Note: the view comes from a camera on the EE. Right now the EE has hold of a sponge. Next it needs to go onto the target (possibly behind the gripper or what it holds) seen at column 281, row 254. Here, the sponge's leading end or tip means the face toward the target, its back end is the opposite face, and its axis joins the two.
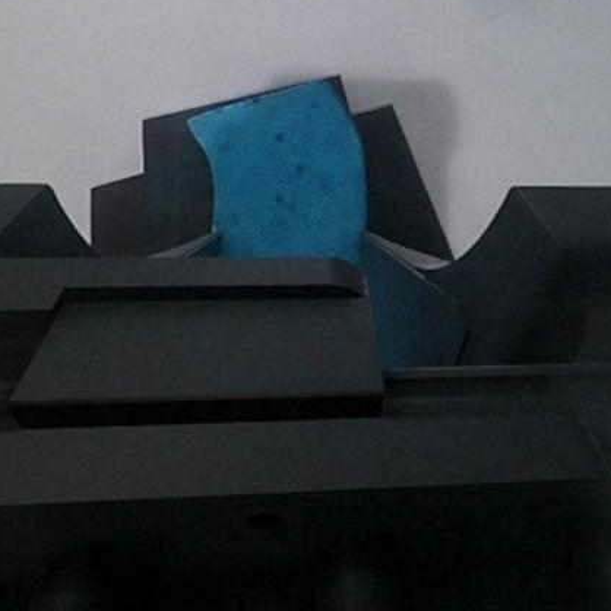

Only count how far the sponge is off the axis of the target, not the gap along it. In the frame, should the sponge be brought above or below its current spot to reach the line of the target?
Below
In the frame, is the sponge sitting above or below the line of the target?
Above
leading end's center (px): x=288, y=226
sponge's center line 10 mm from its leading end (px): x=289, y=224
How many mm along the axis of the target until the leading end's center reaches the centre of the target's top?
Unclear from nearly end-on: probably 0 to 14 mm. A side view would settle it.
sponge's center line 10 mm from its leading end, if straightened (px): x=290, y=224
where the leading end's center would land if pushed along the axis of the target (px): x=288, y=228
